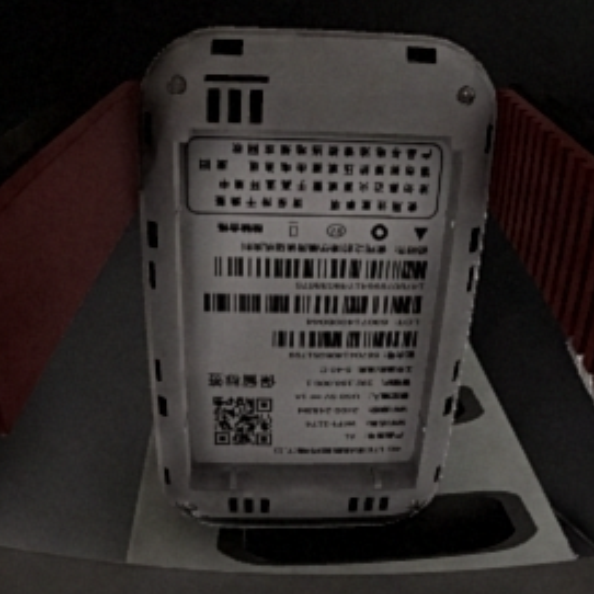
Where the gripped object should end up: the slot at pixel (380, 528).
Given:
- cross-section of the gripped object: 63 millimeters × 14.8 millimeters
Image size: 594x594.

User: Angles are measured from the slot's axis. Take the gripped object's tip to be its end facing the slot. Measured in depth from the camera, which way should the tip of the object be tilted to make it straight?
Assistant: Away from the camera
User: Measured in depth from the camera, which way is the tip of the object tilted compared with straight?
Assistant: Toward the camera
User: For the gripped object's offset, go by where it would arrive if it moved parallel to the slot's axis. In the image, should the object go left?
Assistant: No
